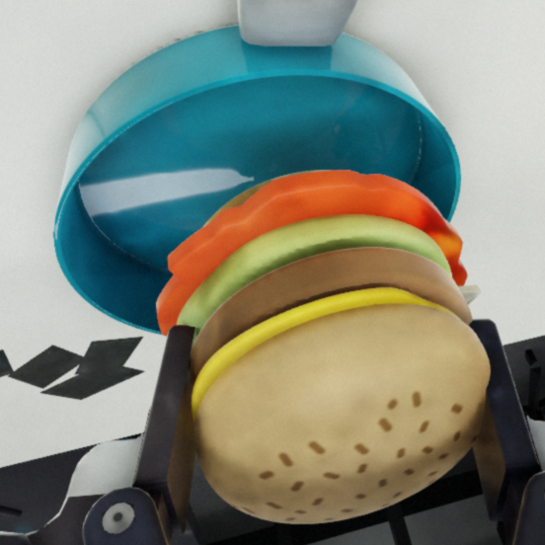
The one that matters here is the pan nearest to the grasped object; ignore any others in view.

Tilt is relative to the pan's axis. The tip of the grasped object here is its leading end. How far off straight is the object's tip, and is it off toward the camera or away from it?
5°, away from the camera
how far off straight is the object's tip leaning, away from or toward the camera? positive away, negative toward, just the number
+5°
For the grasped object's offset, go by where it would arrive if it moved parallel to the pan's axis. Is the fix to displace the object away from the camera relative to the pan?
Yes
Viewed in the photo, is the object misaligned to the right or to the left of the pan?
Right
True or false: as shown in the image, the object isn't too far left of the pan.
True
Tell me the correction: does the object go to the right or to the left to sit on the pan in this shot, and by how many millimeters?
To the left, 6.3 millimeters
